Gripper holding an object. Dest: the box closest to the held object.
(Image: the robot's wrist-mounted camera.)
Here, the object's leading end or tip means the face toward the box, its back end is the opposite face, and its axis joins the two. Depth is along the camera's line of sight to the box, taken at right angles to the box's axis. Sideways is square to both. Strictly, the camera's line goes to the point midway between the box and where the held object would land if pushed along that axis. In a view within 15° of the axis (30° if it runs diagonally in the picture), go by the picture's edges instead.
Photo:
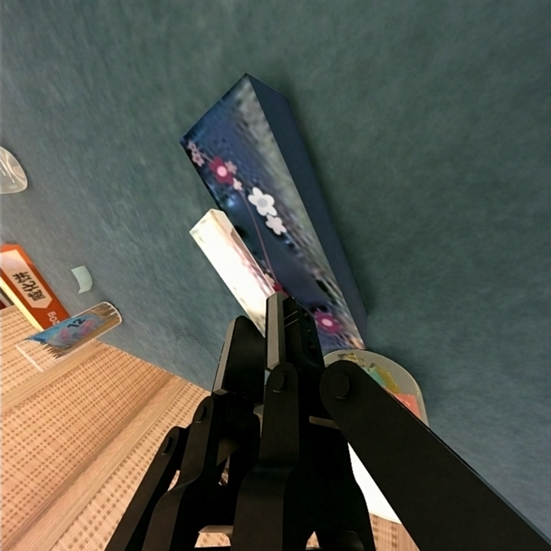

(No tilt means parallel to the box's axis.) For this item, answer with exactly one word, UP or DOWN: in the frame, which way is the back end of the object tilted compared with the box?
UP
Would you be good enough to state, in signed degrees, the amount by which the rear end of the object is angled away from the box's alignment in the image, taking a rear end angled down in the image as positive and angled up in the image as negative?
-7°
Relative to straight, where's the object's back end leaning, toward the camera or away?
It's leaning toward the camera.
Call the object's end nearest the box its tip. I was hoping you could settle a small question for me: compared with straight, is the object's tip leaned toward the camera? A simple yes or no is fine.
No
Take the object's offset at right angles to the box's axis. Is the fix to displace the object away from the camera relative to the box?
No
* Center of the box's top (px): (276, 249)
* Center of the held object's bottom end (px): (248, 279)
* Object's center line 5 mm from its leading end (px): (244, 281)
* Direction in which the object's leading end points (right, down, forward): [0.33, -0.22, 0.92]
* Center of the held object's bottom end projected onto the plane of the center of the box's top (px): (268, 262)
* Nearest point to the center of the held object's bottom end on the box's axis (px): (257, 264)
